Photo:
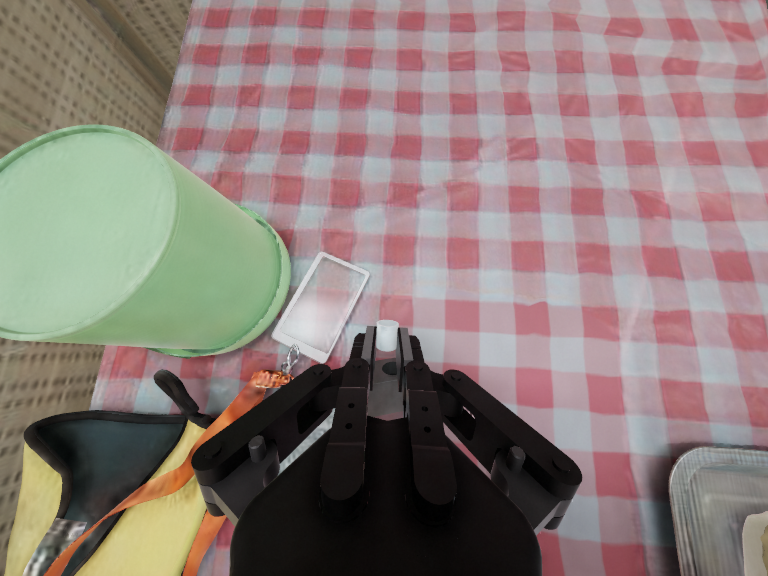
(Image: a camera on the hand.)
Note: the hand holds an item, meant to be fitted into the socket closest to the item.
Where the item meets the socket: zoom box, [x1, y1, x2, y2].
[330, 290, 430, 390]
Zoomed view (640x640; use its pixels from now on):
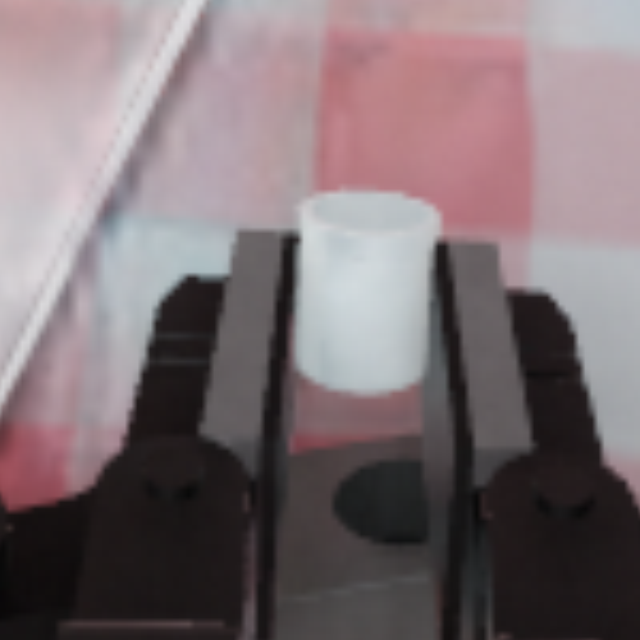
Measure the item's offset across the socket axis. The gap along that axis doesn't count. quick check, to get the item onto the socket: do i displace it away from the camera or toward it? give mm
away from the camera, 2.4 mm
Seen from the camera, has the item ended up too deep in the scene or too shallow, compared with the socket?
Too shallow
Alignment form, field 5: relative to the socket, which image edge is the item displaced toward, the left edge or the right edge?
Left edge
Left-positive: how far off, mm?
3.9 mm
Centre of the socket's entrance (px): [402, 499]
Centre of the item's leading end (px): [360, 369]
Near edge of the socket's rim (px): [405, 544]
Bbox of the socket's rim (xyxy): [333, 458, 472, 544]
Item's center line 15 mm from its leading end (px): [368, 234]
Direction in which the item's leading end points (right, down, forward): [-0.05, 0.98, 0.19]
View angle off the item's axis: 66 degrees
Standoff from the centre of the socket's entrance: 18.3 mm
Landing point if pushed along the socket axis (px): [368, 515]
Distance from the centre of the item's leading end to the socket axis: 4.6 mm
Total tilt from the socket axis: 10 degrees
